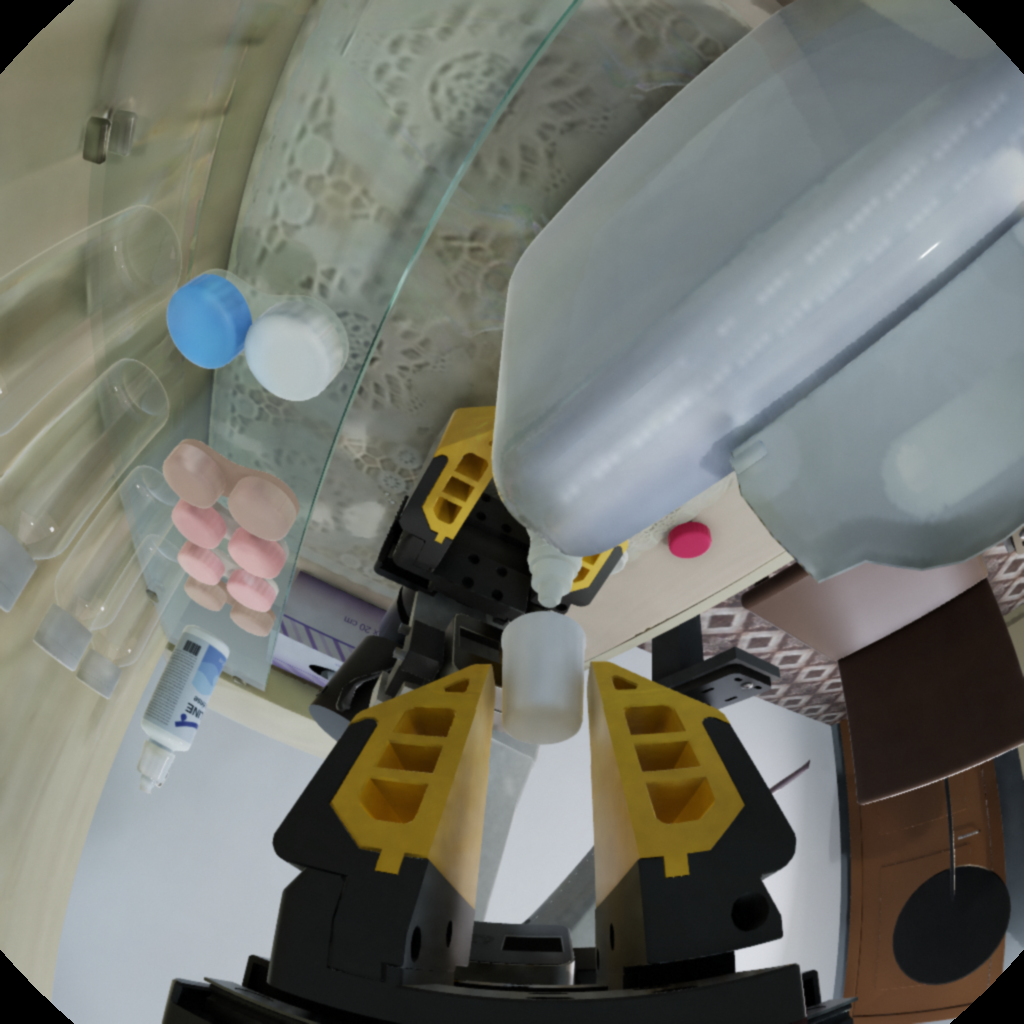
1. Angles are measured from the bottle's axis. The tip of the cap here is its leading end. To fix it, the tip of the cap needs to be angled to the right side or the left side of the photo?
It needs to be angled to the right side.
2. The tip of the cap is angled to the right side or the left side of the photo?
It is angled to the left side.
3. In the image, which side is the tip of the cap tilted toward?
Left
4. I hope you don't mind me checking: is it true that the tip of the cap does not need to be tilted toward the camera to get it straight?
No
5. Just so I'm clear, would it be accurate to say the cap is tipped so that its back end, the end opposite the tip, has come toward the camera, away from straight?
Yes
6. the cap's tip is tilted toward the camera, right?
no
